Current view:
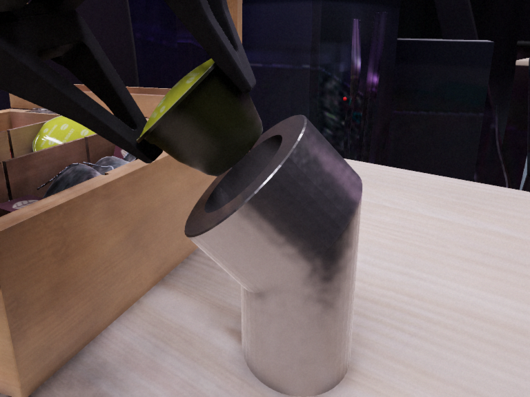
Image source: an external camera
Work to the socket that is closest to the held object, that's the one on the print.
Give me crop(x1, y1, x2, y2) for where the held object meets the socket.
crop(170, 50, 370, 250)
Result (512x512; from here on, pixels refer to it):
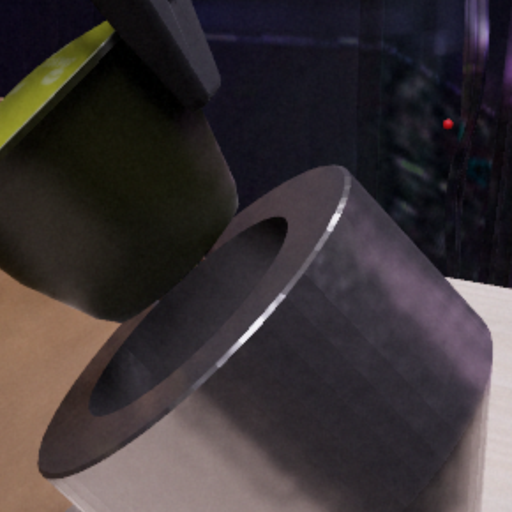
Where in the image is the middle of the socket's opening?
(185, 314)
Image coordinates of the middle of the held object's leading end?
(180, 265)
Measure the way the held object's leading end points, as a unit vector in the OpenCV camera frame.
[0.68, 0.68, 0.28]
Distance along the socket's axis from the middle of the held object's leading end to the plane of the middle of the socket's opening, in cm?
0.51 cm
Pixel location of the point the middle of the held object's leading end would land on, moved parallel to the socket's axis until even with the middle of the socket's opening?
(201, 286)
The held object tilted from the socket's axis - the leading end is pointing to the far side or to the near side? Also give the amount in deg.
Near side, 1°
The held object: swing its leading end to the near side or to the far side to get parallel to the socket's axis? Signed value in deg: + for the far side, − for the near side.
+1
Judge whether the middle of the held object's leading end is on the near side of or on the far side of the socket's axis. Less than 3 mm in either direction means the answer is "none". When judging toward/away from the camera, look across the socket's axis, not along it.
Far side
